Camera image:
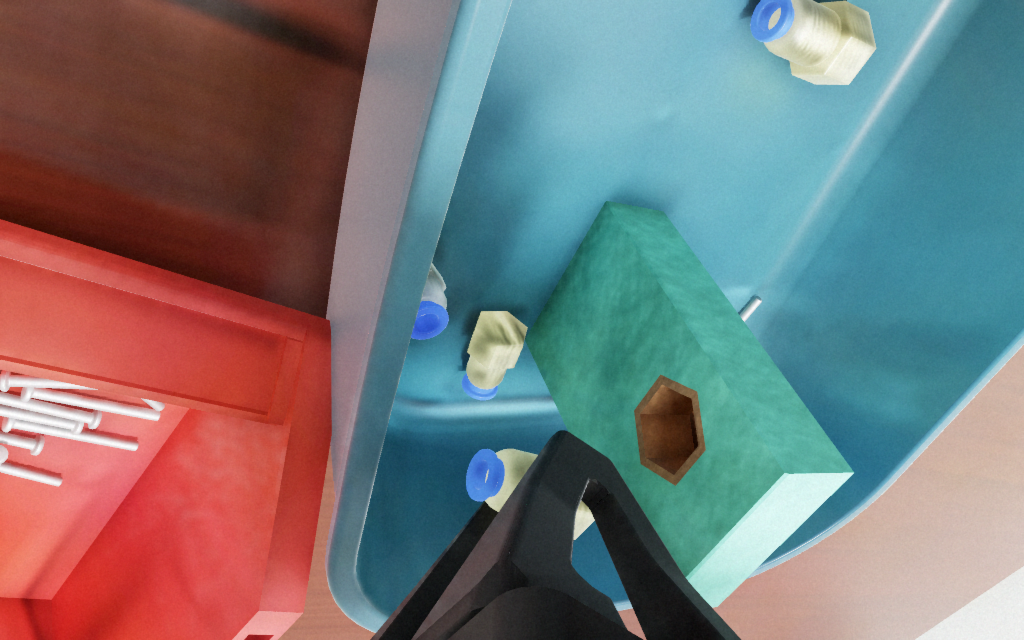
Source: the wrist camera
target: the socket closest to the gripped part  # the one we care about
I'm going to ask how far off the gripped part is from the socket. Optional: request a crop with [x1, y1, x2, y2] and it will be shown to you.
[370, 300, 710, 640]
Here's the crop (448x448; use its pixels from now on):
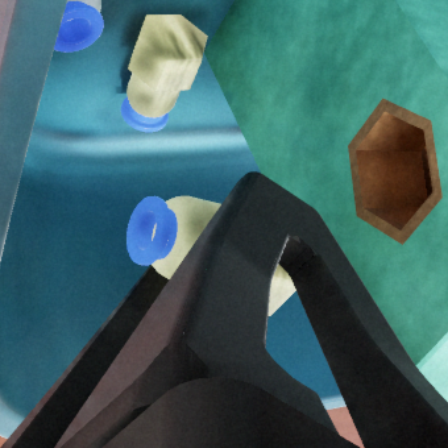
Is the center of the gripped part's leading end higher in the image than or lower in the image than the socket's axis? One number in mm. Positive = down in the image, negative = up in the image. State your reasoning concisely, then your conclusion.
Leading end at [274, 258], socket at [392, 170]
Gap along the axis ≈ 19.5 mm
Pushed straight in, it lands at [365, 255]
Its miss has a component of 85.5 px down in the image
Scale that way ≈ 5.89 px/mm
Offset = 85.5 / 5.89 = 14.5 mm
=> 14.5
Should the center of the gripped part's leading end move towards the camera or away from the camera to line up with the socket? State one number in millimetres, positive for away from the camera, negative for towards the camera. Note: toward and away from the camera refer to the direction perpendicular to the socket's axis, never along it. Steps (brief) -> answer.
Leading end at [274, 258], socket at [392, 170]
Gap along the axis ≈ 19.5 mm
Pushed straight in, it lands at [365, 255]
Its miss has a component of 29.8 px away from the camera
Scale that way ≈ 3.86 px/mm
Offset = 29.8 / 3.86 = 7.7 mm
=> -7.7
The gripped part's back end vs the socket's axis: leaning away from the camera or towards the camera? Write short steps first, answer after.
If it were straight, the gripped part would be seen about 54° from end-on
It's seen about 52° from end-on
Its back end leans 54 - 52 = 2° towards the camera, so its leading end points away from the camera
=> Towards
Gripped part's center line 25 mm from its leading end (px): [148, 230]
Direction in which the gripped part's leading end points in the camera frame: [0.81, 0.28, 0.51]
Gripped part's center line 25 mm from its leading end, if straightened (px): [142, 263]
